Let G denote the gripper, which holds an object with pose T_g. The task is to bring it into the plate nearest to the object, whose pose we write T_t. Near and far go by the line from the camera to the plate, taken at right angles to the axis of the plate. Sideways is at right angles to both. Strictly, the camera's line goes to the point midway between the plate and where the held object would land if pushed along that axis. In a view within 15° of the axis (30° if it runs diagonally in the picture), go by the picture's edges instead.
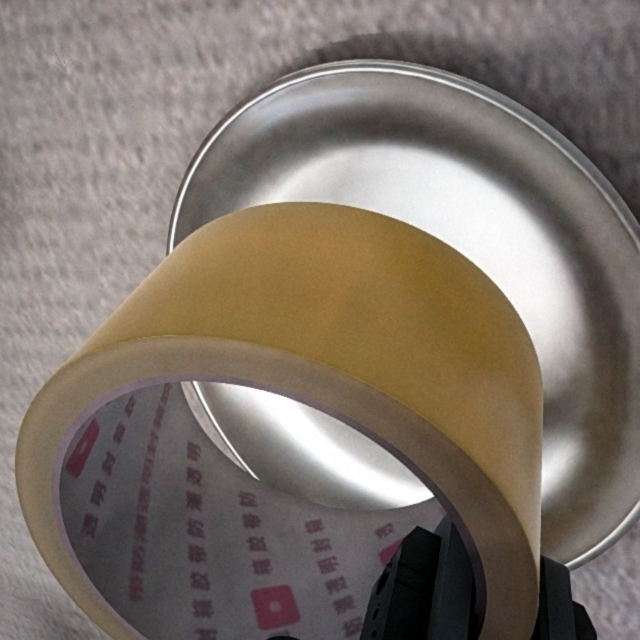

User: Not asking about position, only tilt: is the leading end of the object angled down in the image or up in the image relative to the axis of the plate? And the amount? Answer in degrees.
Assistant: 16° up

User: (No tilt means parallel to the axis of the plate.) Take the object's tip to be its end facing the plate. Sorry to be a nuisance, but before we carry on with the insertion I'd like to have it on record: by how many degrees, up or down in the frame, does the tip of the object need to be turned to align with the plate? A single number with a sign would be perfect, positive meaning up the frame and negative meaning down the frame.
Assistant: -16°

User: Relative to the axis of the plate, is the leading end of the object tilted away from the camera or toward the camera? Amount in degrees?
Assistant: 8° away

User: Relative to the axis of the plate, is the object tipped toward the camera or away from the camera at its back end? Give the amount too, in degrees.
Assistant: 8° toward

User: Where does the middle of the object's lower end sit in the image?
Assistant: (330, 386)

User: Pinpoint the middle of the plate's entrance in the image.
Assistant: (377, 354)

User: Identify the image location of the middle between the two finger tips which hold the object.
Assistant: (482, 595)

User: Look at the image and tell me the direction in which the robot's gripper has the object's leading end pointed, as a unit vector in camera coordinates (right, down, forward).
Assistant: [0.25, -0.50, 0.83]

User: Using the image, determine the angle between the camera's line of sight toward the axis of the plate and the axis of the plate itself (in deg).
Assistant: 39

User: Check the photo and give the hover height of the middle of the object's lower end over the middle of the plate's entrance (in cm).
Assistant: 2.08

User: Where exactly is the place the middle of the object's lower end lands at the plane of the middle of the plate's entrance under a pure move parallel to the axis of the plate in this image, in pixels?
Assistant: (374, 349)
